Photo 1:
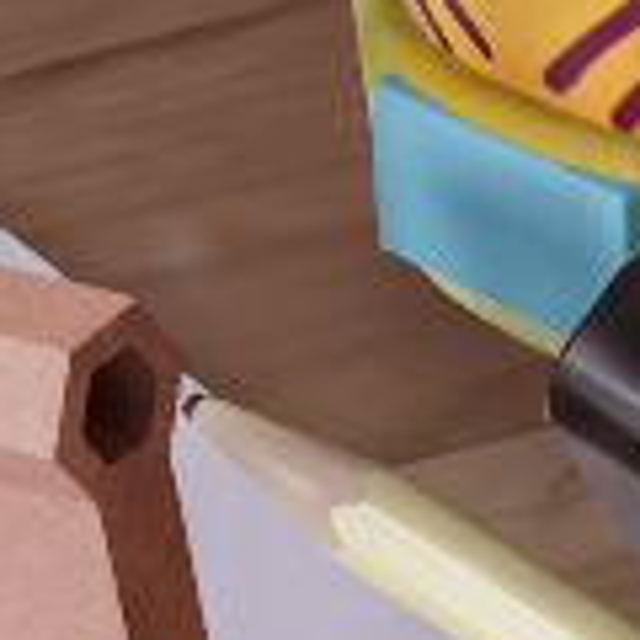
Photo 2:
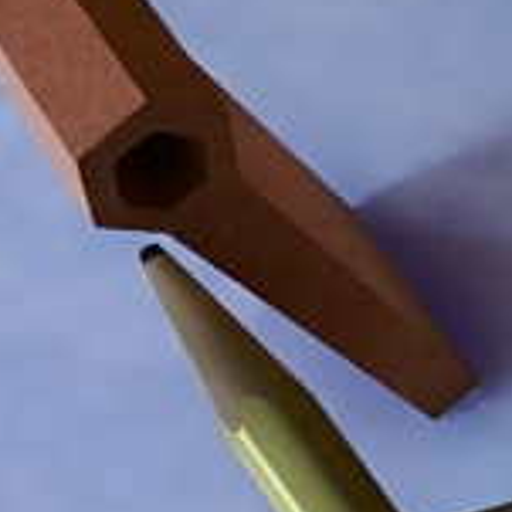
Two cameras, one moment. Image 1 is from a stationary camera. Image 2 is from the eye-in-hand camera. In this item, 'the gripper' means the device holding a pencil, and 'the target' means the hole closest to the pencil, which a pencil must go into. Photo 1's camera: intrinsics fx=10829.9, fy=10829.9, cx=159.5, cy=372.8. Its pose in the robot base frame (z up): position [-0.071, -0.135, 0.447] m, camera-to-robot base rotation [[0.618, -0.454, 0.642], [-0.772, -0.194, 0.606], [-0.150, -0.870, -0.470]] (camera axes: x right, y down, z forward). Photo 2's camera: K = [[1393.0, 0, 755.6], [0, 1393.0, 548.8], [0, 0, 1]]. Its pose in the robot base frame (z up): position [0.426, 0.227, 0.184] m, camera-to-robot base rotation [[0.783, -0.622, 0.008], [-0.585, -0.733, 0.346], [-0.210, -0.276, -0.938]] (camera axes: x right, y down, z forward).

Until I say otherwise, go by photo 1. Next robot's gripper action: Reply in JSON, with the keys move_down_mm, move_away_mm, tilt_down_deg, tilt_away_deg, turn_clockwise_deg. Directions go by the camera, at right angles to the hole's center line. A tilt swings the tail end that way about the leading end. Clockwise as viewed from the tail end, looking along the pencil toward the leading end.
{"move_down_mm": 1.5, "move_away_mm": 5.5, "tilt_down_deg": -16, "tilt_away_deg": -10, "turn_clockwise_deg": 0}
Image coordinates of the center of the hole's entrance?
(120, 405)
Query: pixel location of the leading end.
(185, 400)
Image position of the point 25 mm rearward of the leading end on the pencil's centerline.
(466, 579)
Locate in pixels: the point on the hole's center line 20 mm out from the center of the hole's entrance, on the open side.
(345, 463)
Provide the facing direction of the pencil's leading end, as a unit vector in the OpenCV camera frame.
[-0.76, -0.48, 0.44]
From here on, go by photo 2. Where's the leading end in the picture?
(146, 246)
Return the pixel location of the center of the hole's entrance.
(162, 171)
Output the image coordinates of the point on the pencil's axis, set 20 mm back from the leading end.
(293, 448)
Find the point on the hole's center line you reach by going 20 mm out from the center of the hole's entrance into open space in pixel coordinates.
(272, 331)
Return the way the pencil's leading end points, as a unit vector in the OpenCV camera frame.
[-0.59, -0.80, 0.03]
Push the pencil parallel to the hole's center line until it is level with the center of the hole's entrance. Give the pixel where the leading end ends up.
(95, 169)
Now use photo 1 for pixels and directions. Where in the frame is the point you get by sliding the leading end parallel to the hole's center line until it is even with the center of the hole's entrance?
(78, 373)
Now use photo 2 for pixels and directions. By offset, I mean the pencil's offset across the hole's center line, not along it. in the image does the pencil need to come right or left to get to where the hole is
right
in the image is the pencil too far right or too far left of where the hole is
too far left
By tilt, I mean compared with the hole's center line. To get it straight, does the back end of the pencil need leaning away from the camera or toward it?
Toward the camera
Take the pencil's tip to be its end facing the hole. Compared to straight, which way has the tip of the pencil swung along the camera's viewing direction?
Toward the camera
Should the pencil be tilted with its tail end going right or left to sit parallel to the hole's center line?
left
